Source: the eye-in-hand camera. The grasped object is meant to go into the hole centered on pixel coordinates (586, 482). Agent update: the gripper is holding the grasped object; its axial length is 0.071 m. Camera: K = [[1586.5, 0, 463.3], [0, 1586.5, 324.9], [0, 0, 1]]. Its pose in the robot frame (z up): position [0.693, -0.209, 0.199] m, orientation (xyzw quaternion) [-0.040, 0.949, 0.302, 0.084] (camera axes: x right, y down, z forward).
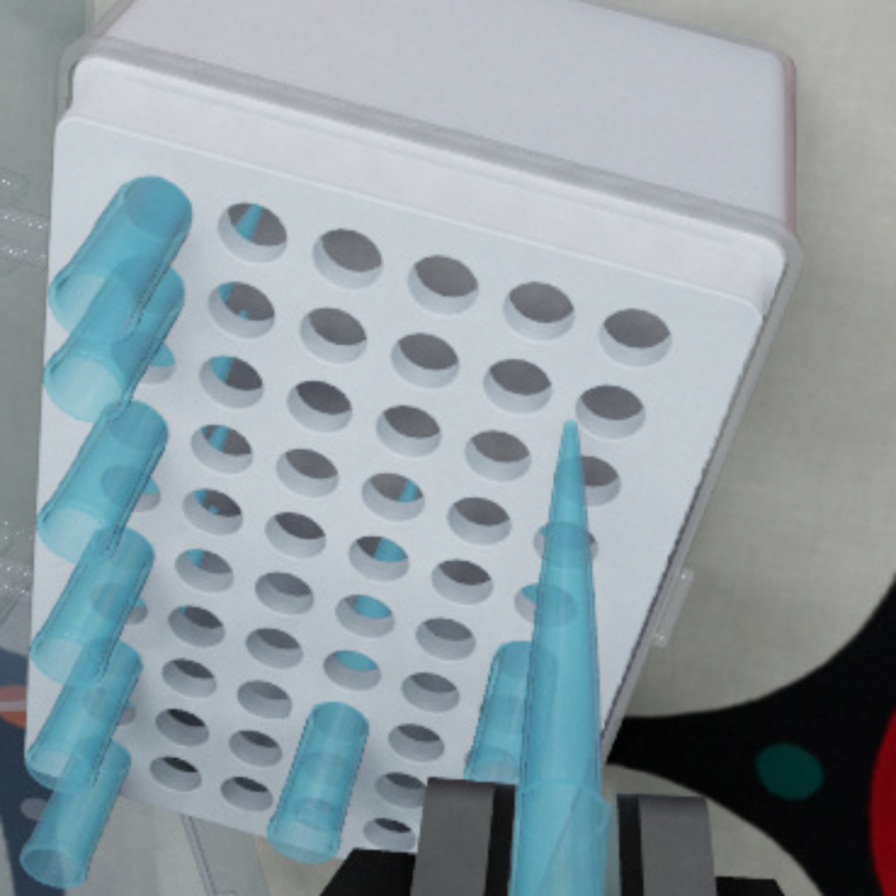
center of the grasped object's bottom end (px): (570, 424)
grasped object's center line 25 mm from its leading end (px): (566, 584)
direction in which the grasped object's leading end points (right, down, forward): [0.07, -0.57, 0.82]
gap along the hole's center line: 1.6 mm
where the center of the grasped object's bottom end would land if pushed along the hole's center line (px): (572, 416)
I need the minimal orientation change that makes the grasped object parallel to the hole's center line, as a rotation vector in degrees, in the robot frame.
[-1, 6, 0]
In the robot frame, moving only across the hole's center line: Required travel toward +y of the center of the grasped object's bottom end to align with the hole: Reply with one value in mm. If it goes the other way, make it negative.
9.4
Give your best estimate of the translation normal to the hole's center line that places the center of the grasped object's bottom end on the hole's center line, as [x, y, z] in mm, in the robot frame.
[-2.2, 9.4, 0.0]
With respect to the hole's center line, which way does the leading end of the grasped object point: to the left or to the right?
left
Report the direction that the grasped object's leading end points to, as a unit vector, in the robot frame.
[0.11, 0.01, -0.99]
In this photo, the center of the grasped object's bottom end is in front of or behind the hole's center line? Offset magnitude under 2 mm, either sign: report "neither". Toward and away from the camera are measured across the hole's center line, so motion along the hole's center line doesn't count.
in front
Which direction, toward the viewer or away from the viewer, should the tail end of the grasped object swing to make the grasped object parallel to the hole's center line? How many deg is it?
away, 1.1 deg
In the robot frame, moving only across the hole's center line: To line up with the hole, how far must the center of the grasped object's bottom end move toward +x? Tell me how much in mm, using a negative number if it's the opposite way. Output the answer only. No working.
-2.2
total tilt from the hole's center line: 6.3 deg
